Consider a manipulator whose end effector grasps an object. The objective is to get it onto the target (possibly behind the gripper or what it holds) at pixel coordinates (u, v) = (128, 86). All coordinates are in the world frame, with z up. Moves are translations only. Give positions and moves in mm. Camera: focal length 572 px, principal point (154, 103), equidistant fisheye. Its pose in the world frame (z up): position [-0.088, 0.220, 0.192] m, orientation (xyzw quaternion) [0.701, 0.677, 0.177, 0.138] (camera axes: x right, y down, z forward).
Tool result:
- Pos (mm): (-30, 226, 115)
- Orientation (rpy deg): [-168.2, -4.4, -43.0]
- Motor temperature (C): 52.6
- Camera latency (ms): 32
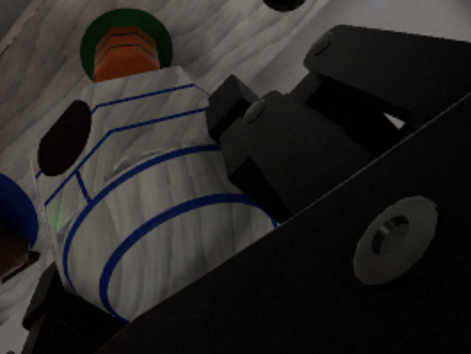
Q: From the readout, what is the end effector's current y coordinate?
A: 226
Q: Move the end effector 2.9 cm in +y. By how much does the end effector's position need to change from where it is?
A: (0, 29, 0)
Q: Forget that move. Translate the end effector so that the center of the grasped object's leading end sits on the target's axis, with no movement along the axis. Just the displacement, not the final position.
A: (-2, -1, 0)
